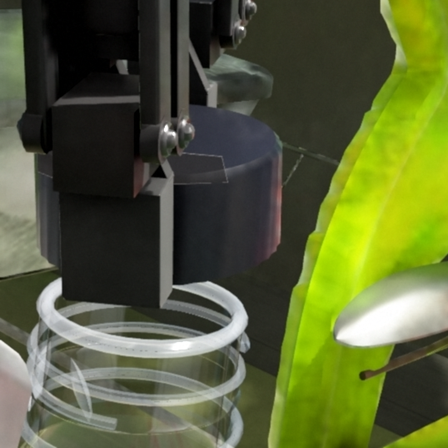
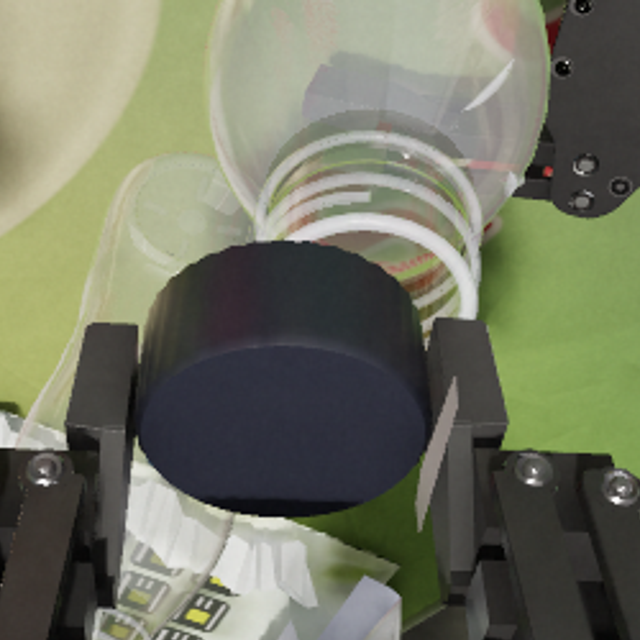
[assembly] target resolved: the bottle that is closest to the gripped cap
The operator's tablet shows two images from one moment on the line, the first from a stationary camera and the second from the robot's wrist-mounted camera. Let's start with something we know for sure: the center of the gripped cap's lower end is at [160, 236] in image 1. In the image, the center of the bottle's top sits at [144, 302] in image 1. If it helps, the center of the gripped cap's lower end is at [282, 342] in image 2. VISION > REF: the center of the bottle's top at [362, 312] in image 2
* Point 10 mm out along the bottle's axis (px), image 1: [151, 243]
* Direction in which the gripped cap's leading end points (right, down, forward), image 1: [-0.06, 0.95, 0.30]
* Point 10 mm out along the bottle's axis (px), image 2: [360, 357]
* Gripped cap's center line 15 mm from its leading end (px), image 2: [282, 424]
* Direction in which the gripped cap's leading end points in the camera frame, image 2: [0.02, -0.76, 0.65]
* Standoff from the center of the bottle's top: 0.75 cm
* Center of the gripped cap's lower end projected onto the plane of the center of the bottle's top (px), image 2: [287, 309]
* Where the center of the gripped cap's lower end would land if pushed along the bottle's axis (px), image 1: [155, 278]
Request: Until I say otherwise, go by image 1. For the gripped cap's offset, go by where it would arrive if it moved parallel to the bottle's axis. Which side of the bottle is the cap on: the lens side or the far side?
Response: the far side
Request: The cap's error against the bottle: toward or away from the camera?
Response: Away
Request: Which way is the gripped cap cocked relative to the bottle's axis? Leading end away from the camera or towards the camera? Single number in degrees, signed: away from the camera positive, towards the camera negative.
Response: +4
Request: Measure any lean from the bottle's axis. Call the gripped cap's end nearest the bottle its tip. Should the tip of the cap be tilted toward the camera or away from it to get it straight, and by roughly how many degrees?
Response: Toward the camera, 4°
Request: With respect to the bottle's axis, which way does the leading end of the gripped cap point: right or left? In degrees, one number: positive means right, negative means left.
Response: +6
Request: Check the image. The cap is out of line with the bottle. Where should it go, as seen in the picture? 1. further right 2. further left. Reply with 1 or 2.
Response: 2
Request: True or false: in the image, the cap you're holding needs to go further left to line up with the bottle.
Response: True
